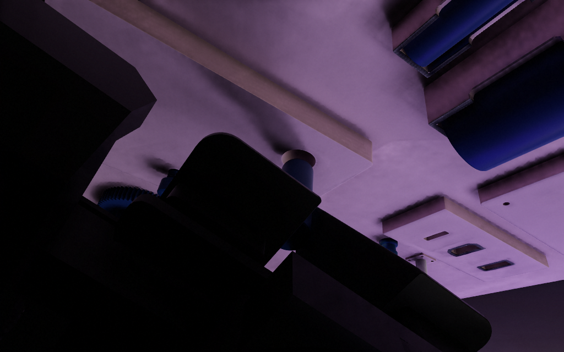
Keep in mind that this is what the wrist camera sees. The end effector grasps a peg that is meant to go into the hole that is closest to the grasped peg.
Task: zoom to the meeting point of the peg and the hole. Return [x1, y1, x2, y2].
[250, 120, 350, 220]
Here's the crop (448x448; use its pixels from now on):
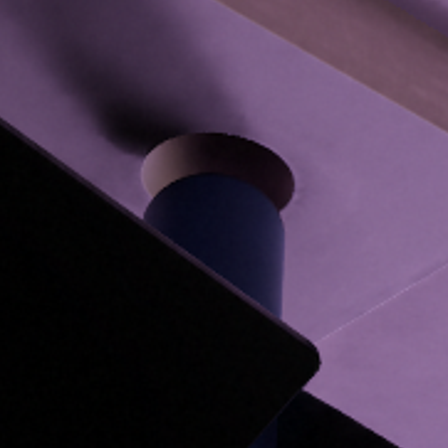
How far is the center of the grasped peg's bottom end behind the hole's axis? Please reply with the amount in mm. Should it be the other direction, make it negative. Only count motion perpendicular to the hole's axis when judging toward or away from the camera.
-1.9
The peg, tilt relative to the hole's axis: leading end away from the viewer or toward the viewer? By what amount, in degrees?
Away, 26.4 degrees
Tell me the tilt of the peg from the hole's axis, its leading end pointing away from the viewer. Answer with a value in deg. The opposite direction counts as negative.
+26.4
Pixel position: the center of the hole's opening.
(217, 181)
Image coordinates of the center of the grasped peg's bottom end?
(212, 235)
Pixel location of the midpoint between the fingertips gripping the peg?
(207, 373)
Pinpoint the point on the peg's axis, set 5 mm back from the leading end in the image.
(209, 257)
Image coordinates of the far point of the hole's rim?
(212, 225)
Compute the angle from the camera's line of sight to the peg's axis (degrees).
28.4 degrees
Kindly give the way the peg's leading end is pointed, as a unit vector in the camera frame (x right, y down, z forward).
[0.10, -0.48, 0.87]
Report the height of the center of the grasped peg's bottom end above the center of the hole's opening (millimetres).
8.8 mm
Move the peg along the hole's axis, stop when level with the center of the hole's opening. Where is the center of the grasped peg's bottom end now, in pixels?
(220, 172)
